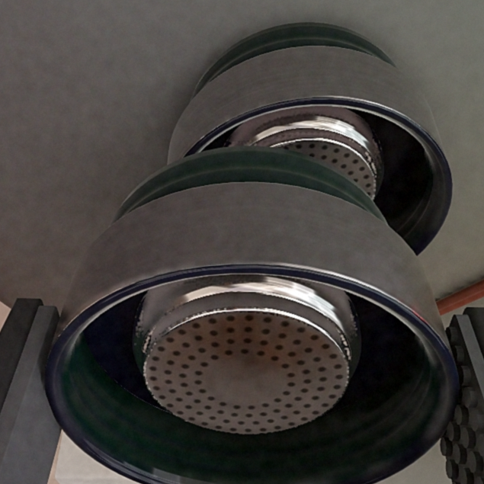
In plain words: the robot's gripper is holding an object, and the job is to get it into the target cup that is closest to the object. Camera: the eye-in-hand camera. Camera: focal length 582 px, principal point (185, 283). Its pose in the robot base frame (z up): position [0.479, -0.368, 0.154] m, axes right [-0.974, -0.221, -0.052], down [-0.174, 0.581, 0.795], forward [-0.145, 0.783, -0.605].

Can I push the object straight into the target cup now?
No. Tilt the object's rear end 8 deg away from the viewer, pivoting on its leading end. Shift the object 14 mm to the right and 8 mm away from the viewer. Then slide it straight in.

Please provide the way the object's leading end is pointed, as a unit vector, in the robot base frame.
[-0.05, 0.14, -0.99]

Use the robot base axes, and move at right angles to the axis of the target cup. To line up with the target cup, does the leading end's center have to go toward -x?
Yes

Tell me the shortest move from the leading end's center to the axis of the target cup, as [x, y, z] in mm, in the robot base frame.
[-15.6, 2.5, 0.0]
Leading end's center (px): (244, 266)
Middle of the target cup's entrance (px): (302, 218)
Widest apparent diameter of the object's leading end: 281 px
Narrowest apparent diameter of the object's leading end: 209 px
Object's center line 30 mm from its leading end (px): (244, 380)
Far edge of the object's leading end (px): (254, 353)
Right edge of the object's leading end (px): (388, 257)

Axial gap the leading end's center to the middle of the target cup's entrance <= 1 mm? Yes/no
No
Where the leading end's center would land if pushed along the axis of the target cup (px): (244, 198)
